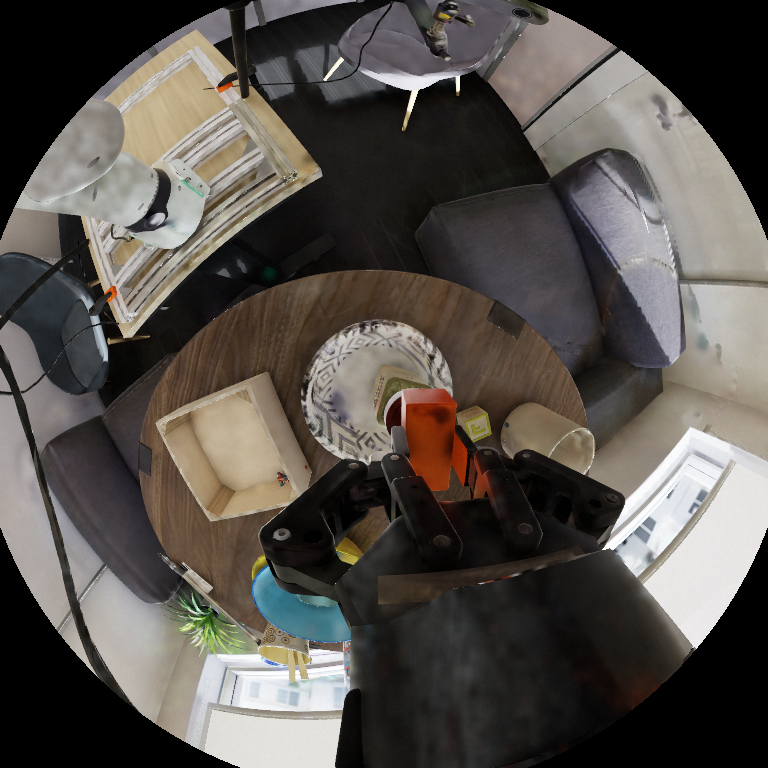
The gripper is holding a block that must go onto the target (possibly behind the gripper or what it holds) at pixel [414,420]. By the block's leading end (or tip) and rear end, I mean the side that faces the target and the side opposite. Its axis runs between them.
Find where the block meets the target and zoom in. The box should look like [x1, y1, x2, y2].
[360, 360, 490, 490]
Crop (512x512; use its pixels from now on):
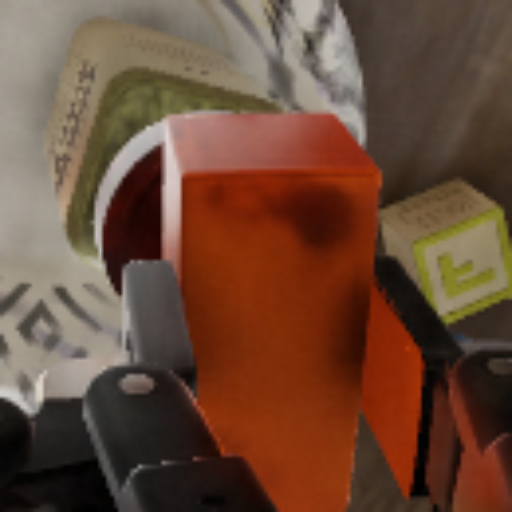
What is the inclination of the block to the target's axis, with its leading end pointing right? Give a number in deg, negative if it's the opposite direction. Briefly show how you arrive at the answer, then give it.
Leading end at (245, 278)
20 mm back along its center line: (263, 332)
If it were straight, that would be at (274, 325)
The difference has a component of 10.7 px left
At about 6.26 px/mm, that's 10.7 / 6.26 = 1.7 mm
Its rear end leans asin(1.7 / 20) = 5° that way, so its leading end points right
So: 5
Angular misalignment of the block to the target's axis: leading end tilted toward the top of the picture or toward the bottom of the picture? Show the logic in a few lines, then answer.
Leading end at (245, 278)
20 mm back along its center line: (263, 332)
If it were straight, that would be at (274, 325)
The difference has a component of 6.2 px toward the bottom of the picture
At about 5.86 px/mm, that's 6.2 / 5.86 = 1.1 mm
Its rear end leans asin(1.1 / 20) = 3° that way, so its leading end points toward the top of the picture
So: up
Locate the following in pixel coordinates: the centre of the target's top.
(216, 237)
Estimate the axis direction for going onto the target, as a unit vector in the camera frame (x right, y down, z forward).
[-0.11, -0.22, 0.97]
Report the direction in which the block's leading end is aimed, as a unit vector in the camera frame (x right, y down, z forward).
[-0.02, -0.27, 0.96]
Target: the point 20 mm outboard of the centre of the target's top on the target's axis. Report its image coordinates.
(240, 276)
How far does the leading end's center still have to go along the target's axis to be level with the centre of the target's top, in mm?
20.7 mm
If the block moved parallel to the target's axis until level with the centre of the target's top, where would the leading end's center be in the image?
(219, 237)
